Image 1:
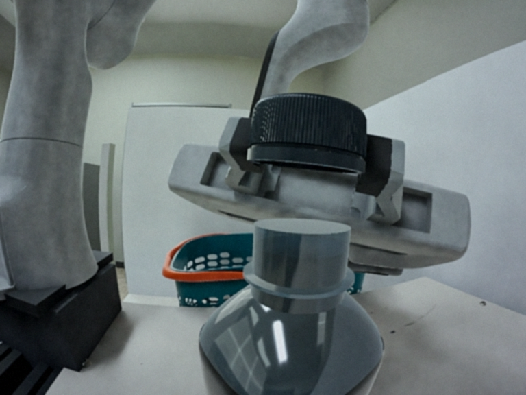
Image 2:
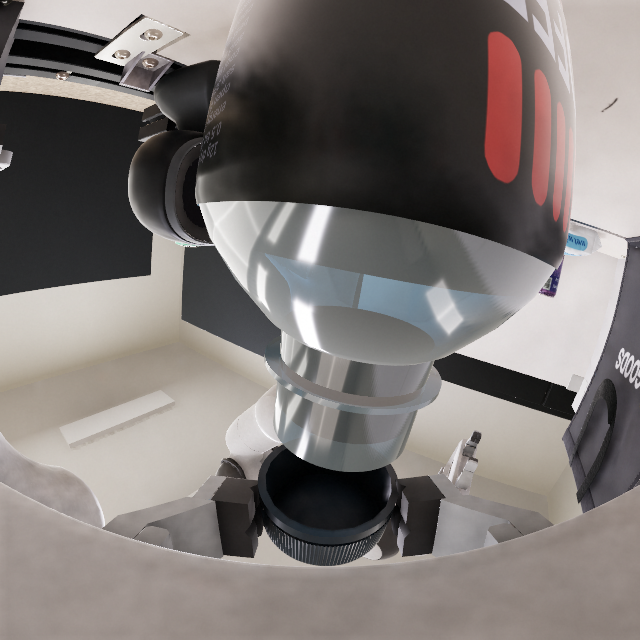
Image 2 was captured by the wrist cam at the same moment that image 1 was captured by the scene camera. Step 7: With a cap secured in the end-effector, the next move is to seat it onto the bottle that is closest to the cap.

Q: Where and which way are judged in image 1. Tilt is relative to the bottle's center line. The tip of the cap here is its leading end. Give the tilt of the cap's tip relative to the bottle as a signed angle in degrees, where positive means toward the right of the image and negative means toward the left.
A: -4°
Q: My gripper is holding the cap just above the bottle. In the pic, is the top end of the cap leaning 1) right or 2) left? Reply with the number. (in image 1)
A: 1
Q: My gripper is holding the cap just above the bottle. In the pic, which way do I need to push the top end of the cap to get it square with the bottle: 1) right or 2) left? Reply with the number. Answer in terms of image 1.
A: 2
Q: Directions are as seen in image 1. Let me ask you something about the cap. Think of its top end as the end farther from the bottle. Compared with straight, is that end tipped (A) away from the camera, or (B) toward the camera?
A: B
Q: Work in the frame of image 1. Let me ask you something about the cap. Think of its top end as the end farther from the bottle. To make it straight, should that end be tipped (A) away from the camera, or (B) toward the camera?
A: A
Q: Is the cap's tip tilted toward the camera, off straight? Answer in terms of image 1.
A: No.
